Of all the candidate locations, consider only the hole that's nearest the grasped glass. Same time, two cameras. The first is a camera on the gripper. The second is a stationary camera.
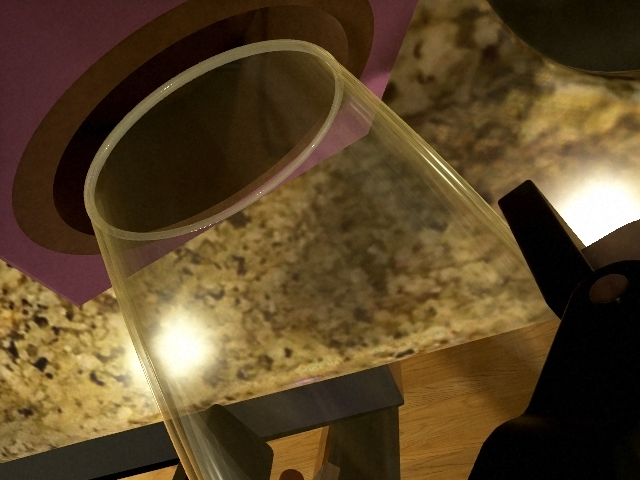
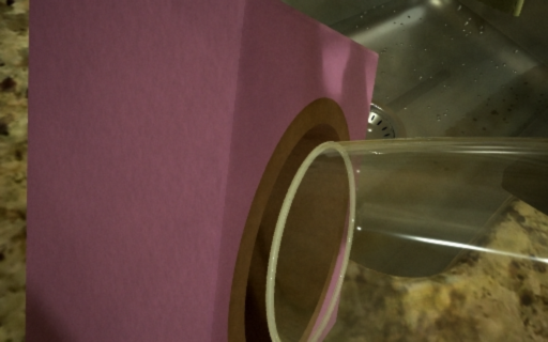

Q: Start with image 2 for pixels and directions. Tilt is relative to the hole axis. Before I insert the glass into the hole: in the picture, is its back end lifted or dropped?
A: Lifted
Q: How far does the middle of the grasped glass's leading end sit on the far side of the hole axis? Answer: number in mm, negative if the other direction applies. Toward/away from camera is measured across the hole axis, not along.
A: 0
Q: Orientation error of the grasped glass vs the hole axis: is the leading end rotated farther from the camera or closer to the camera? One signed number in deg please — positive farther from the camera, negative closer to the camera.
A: 3
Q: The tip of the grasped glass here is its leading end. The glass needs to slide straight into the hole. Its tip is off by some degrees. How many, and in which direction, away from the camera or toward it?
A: 3 degrees, away from the camera.
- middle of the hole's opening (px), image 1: (215, 138)
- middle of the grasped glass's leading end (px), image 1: (223, 150)
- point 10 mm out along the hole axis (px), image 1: (238, 169)
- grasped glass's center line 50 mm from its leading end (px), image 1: (336, 322)
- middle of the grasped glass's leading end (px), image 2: (316, 247)
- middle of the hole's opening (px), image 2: (305, 244)
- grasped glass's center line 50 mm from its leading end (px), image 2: (487, 286)
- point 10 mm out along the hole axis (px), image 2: (334, 252)
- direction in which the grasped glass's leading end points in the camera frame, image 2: [-0.88, -0.14, 0.45]
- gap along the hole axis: 4 mm
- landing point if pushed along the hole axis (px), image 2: (305, 243)
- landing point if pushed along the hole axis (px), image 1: (214, 138)
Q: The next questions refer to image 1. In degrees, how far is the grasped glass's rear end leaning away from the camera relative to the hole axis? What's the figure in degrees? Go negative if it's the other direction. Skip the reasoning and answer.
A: -4
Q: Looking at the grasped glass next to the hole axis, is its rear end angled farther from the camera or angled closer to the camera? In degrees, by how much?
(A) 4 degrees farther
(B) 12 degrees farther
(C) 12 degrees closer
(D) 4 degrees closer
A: D
